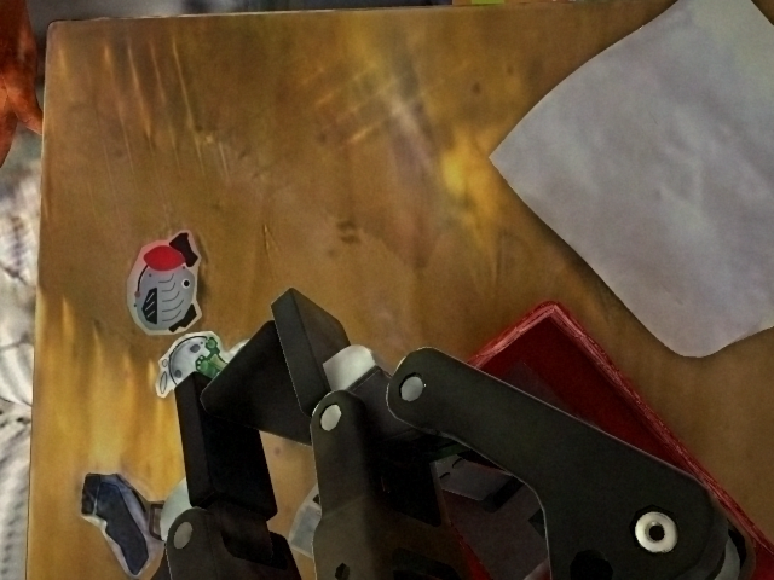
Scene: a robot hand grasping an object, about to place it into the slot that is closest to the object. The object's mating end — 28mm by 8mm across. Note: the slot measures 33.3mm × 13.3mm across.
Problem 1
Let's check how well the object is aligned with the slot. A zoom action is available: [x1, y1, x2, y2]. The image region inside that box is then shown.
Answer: [440, 400, 580, 540]
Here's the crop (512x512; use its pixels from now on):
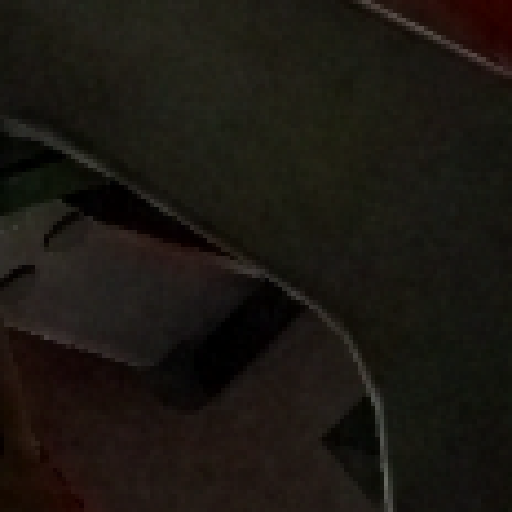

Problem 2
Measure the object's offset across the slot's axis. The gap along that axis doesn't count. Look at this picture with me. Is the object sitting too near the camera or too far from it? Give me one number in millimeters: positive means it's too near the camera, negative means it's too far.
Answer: -2.8 mm

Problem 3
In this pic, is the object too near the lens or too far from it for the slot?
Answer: Too far

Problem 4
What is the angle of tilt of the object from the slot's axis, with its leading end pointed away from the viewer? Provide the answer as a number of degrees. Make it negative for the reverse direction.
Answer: -3

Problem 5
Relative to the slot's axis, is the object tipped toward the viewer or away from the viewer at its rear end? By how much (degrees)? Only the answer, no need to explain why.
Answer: Away, 3°

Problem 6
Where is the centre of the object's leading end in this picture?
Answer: [212, 272]

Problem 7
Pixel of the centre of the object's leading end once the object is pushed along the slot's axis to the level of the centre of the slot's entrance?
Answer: [225, 276]

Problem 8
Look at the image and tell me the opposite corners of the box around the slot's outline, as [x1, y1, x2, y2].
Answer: [124, 163, 370, 413]

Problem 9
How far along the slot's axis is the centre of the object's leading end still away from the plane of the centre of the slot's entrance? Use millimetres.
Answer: 4.2 mm

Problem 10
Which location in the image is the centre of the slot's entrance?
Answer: [245, 287]

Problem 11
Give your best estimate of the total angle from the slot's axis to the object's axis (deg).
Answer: 3°
